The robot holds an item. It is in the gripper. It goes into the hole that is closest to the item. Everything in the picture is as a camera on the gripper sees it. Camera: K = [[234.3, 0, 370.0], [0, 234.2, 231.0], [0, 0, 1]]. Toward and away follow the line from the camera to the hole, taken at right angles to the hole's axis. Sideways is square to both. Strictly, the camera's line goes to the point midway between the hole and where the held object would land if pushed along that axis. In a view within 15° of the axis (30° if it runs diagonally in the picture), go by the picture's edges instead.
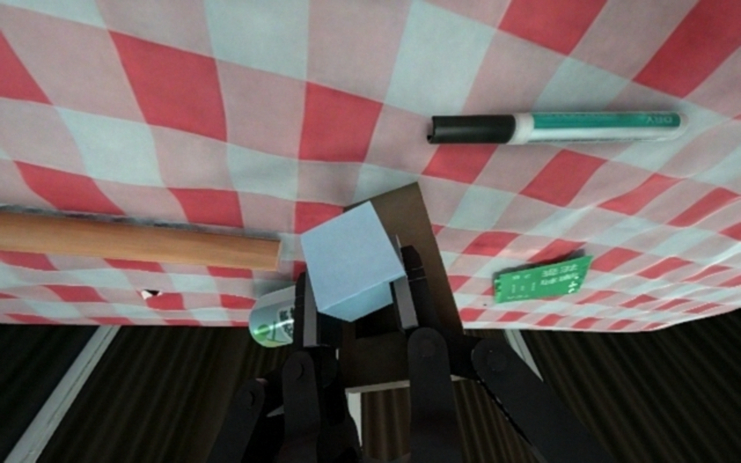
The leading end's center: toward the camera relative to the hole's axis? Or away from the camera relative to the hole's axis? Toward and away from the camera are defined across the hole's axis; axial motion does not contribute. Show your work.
Leading end at (369, 275), hole at (388, 293)
Gap along the axis ≈ 8.5 mm
Pushed straight in, it lands at (375, 282)
Its miss has a component of 16.3 px away from the camera
Scale that way ≈ 1.6 px/mm
Offset = 16.3 / 1.6 = 10.2 mm
=> away

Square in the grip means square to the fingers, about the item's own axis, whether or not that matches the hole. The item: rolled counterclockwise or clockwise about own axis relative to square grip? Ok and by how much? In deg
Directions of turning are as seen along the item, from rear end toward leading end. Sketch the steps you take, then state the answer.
Across its leading end, its midline runs from (340, 289) to (399, 261)
Square in the fingers, that would run from (338, 282) to (401, 268)
So it's rolled about 13° counterclockwise
=> counterclockwise, 13°

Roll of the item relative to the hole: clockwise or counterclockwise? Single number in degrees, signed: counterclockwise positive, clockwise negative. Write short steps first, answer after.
Across its leading end, its midline runs from (340, 289) to (399, 261)
Matched to the hole, that would run from (338, 282) to (401, 268)
So it's rolled about 14° counterclockwise
=> 14

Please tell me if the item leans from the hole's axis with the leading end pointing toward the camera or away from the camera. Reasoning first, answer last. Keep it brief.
Leading end at (369, 275)
30 mm back along its center line: (350, 255)
If it were straight, that would be at (343, 244)
The difference has a component of 12.0 px toward the camera
At about 1.65 px/mm, that's 12.0 / 1.65 = 7.3 mm
Its rear end leans asin(7.3 / 30) = 14° that way, so its leading end points away from the camera
=> away
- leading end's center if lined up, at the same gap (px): (382, 286)
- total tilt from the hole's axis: 14°
